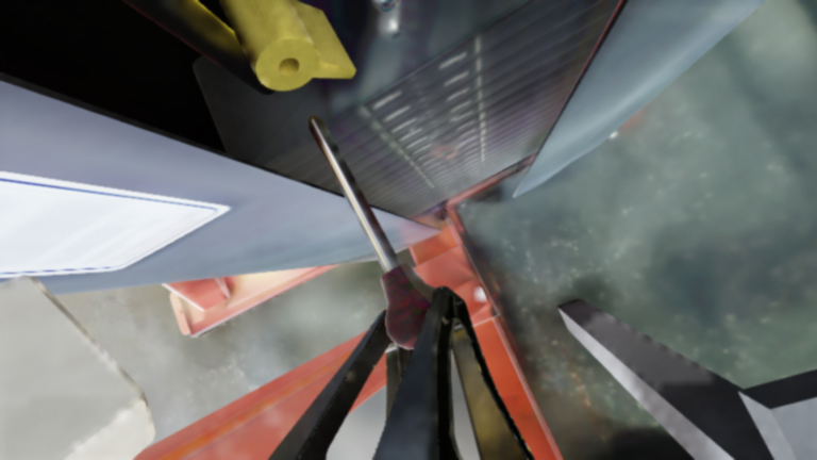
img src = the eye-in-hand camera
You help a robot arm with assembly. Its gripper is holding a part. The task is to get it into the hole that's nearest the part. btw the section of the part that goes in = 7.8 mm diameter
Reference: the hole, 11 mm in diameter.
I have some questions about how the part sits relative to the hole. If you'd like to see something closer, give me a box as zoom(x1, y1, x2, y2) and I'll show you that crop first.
zoom(210, 40, 360, 190)
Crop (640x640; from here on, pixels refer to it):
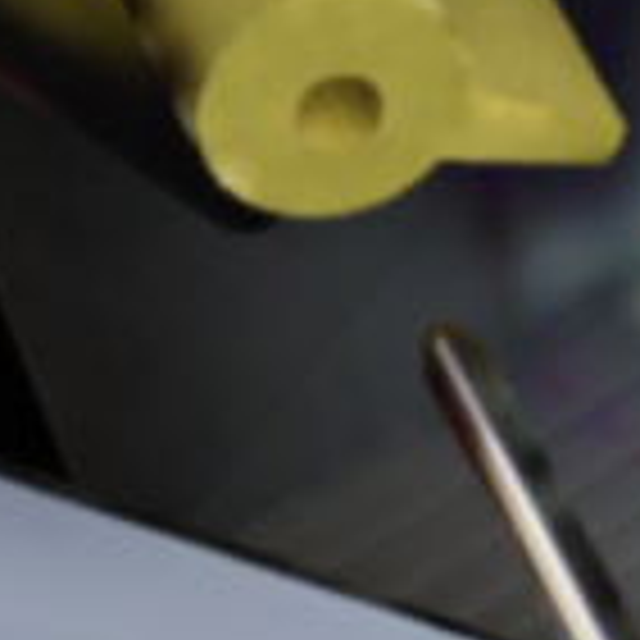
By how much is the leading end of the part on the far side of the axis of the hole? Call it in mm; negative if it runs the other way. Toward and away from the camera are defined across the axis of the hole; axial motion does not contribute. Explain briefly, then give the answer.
Leading end at [440, 334], hole at [339, 113]
Gap along the axis ≈ 31.6 mm
Pushed straight in, it lands at [330, 123]
Its miss has a component of 5.5 px to the far side
Scale that way ≈ 6.41 px/mm
Offset = 5.5 / 6.41 = 0.9 mm
=> +0.9
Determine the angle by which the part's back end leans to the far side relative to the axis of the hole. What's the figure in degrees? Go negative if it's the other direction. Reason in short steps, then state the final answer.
Leading end at [440, 334]
30 mm back along its center line: [545, 531]
If it were straight, that would be at [551, 547]
The difference has a component of 14.7 px to the near side
At about 3.87 px/mm, that's 14.7 / 3.87 = 3.8 mm
Its back end leans asin(3.8 / 30) = 7° that way, so its leading end points to the far side
=> -7
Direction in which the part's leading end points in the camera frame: [-0.48, -0.83, 0.28]
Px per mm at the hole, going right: 8.3
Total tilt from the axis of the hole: 7°
